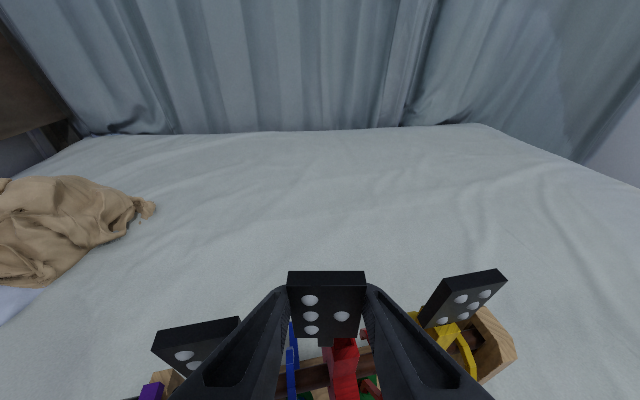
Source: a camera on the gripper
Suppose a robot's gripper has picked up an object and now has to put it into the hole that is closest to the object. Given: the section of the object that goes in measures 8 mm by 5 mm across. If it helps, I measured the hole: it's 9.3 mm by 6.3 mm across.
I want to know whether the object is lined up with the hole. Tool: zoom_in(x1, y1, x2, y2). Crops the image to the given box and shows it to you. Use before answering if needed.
zoom_in(290, 290, 390, 390)
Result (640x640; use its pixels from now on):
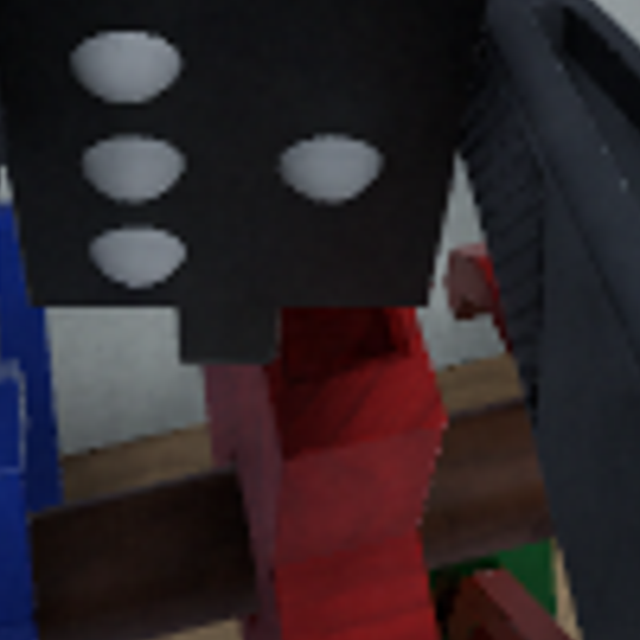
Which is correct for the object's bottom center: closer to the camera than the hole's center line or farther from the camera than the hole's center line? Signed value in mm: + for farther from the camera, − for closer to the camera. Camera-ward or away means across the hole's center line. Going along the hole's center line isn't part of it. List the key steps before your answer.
Bottom at [226, 345], hole at [336, 319]
Gap along the axis ≈ 3.1 mm
Pushed straight in, it lands at [225, 361]
Its miss has a component of 59.4 px closer to the camera
Scale that way ≈ 13.01 px/mm
Offset = 59.4 / 13.01 = 4.6 mm
Answer: -4.6
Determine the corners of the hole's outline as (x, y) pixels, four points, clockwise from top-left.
[269, 288], [379, 264], [404, 352], [289, 378]
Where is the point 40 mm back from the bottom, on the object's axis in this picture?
[230, 80]
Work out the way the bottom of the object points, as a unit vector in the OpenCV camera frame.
[0.01, 0.82, 0.57]
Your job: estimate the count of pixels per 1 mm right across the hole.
11.8
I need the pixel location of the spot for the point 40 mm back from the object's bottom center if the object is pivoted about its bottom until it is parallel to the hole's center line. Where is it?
[236, 83]
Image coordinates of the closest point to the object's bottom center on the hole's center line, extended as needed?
[338, 303]
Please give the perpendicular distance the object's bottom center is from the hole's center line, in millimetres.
10.1 mm
